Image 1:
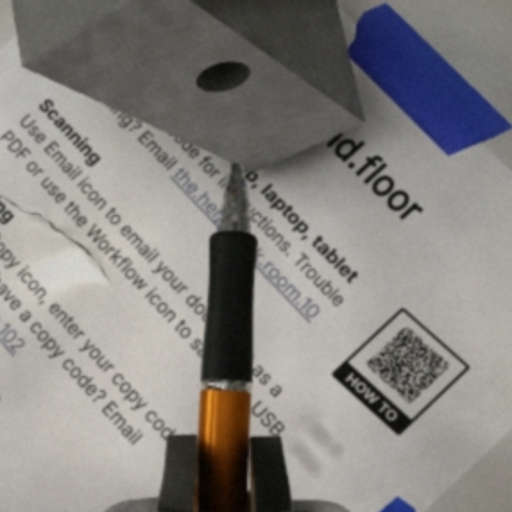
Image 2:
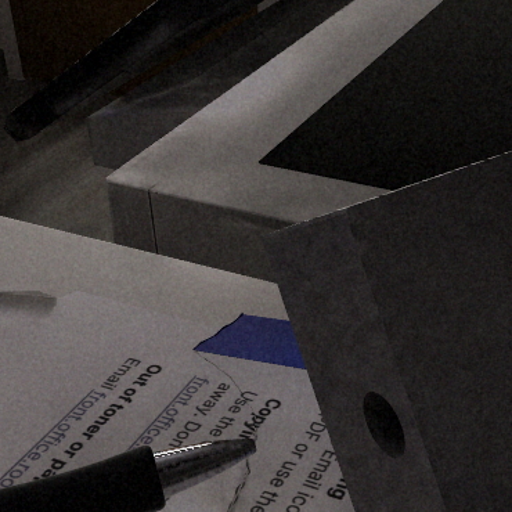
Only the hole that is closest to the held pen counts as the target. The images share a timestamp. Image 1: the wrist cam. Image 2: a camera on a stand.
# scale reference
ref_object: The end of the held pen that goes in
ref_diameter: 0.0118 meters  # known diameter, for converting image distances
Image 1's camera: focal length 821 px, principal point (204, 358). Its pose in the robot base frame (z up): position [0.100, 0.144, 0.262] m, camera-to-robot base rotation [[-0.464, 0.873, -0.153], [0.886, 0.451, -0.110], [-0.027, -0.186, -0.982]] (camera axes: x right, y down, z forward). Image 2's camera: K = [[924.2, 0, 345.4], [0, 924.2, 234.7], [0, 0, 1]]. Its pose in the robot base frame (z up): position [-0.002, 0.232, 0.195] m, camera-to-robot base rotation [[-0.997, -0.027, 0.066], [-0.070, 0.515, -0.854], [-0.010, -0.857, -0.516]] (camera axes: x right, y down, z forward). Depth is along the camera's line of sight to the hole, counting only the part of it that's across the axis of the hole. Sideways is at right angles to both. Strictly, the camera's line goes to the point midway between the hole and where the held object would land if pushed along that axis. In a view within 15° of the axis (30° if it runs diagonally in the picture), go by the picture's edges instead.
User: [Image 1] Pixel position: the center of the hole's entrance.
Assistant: (223, 77)
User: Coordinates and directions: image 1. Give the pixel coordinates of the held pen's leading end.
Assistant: (237, 164)
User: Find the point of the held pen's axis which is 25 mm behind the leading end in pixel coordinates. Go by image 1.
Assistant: (232, 265)
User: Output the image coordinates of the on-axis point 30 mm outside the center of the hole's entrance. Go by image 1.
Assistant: (245, 184)
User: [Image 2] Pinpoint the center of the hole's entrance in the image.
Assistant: (383, 425)
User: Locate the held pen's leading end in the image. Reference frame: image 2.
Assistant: (254, 445)
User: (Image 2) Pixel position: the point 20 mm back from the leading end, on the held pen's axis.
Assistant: (146, 479)
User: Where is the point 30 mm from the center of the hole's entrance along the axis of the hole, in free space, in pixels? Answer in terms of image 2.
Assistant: (253, 488)
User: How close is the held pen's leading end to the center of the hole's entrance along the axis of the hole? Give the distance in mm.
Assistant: 28 mm
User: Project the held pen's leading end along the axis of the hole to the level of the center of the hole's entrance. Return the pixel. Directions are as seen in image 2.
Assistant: (378, 387)
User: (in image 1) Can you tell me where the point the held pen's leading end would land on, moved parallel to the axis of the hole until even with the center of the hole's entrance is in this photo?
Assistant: (215, 60)
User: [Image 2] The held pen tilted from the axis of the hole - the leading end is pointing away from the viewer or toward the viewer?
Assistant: toward
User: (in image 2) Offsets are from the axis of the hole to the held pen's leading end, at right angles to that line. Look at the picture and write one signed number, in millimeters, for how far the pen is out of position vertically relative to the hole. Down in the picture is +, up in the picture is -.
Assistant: -7 mm
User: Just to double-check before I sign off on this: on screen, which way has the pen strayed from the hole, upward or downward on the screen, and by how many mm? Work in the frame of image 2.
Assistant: Upward, 7 mm
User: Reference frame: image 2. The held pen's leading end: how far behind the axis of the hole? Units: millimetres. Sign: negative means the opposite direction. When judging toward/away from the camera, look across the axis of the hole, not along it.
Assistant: -5
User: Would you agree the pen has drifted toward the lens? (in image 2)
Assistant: Yes
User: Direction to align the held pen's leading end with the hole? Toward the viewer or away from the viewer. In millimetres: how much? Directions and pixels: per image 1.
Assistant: away, 9 mm
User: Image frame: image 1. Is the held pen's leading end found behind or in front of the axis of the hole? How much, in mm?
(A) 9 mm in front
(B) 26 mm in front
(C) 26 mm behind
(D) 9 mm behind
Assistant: A
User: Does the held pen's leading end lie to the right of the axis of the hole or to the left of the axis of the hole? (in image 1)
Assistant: left
